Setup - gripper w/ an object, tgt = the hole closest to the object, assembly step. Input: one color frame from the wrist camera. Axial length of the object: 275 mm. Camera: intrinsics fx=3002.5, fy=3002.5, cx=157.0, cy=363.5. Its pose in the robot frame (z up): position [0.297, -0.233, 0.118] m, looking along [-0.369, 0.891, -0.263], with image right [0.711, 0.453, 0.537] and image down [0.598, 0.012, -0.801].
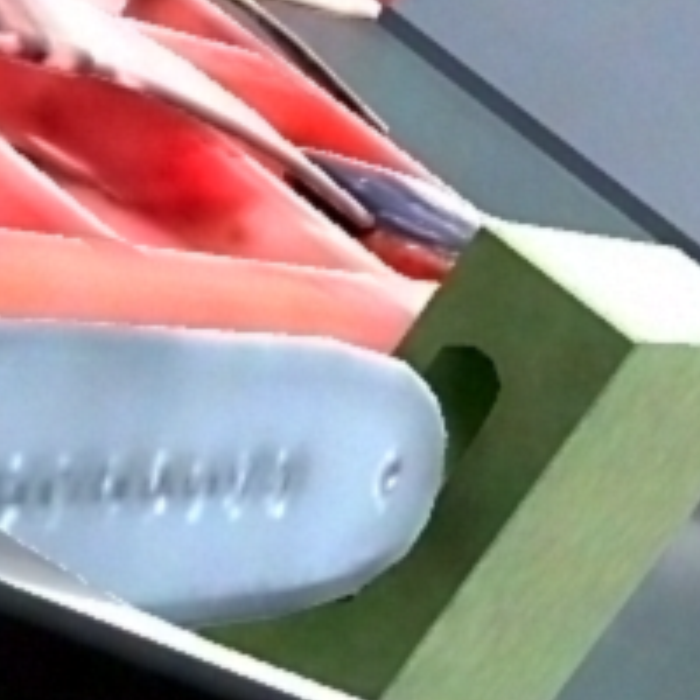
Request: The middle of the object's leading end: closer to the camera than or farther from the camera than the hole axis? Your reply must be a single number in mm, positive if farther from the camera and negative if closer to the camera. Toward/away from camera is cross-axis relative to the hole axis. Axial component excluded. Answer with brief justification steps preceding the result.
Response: Leading end at (427, 475), hole at (399, 477)
Gap along the axis ≈ 2.2 mm
Pushed straight in, it lands at (437, 474)
Its miss has a component of 38.4 px closer to the camera
Scale that way ≈ 11.52 px/mm
Offset = 38.4 / 11.52 = 3.3 mm
Final answer: -3.3
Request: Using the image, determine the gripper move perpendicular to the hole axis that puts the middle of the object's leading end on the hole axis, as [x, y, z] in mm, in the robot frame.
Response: [-2.5, 0.0, -2.2]
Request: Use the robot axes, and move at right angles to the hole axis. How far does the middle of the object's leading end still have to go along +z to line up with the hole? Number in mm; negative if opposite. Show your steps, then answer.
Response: Move down in the image ≈ 0.0 mm, along [0.65, 0.00, -0.76]
Move farther from the camera ≈ 3.3 mm, along [-0.76, 0.00, -0.65]
z: 0.0 × -0.76 + 3.3 × -0.65 = -2.1 mm
Final answer: -2.1
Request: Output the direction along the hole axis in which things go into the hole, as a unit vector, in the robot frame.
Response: [0.00, 1.00, 0.00]
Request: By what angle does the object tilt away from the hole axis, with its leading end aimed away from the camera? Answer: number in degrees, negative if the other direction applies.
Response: 0
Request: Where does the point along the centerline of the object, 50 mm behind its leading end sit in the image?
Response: (145, 482)
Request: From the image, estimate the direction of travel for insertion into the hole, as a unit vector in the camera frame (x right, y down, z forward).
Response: [0.45, 0.01, 0.89]
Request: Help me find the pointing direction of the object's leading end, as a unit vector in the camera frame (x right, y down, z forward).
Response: [0.45, 0.02, 0.89]
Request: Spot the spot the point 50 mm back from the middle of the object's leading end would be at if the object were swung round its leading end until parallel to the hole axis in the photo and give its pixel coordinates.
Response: (141, 491)
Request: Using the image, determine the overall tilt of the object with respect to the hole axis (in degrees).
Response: 1°
